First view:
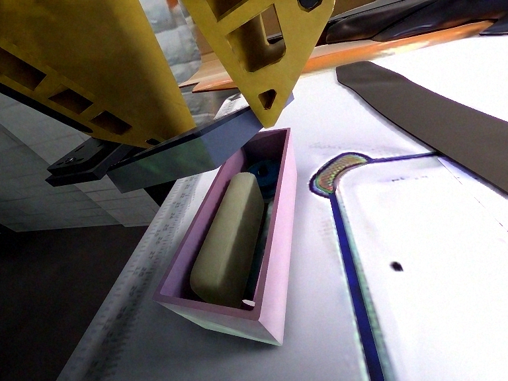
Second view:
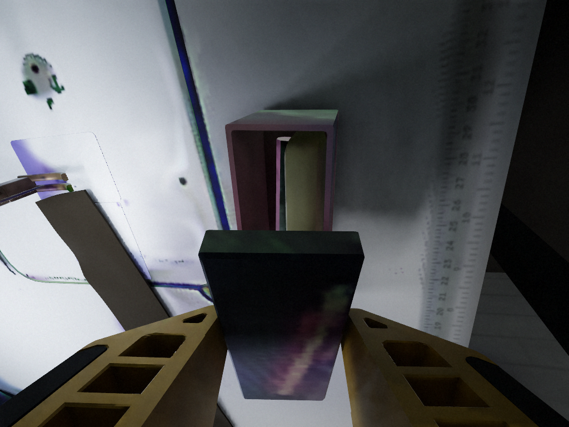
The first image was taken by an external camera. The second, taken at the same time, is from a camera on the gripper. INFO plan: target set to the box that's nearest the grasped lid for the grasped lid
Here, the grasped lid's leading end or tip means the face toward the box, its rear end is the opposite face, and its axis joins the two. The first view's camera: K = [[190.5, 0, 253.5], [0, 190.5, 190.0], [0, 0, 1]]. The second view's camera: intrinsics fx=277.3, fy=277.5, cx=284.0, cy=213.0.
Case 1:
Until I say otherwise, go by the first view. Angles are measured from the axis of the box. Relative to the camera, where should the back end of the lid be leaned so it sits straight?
Toward the camera
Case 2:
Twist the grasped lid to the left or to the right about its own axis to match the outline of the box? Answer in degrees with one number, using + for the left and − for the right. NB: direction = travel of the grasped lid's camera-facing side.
-3.0
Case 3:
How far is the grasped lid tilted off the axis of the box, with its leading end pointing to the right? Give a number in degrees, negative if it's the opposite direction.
3.1
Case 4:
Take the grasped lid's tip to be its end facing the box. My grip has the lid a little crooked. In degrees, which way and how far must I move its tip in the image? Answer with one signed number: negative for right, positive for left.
3.1°
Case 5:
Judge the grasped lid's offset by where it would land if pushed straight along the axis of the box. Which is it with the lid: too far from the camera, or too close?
Too far from the camera, 19.2 mm.
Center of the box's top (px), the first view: (243,185)
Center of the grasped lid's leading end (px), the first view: (237,130)
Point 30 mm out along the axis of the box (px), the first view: (215,118)
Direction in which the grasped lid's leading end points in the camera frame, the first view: [0.36, 0.84, 0.41]
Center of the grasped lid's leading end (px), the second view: (283,330)
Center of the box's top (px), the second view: (282,256)
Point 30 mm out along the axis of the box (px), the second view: (259,320)
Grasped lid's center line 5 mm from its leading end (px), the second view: (282,344)
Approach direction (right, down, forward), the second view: [0.21, -0.45, 0.87]
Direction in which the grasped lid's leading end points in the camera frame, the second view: [0.02, -0.65, 0.76]
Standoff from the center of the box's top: 15.6 mm
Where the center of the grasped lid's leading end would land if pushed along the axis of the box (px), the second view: (291,298)
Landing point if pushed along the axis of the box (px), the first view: (247,158)
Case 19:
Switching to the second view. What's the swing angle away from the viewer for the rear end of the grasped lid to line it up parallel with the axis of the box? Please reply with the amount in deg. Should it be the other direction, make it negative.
-11.1
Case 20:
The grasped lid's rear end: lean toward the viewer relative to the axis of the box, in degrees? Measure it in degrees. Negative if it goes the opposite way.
-11.1
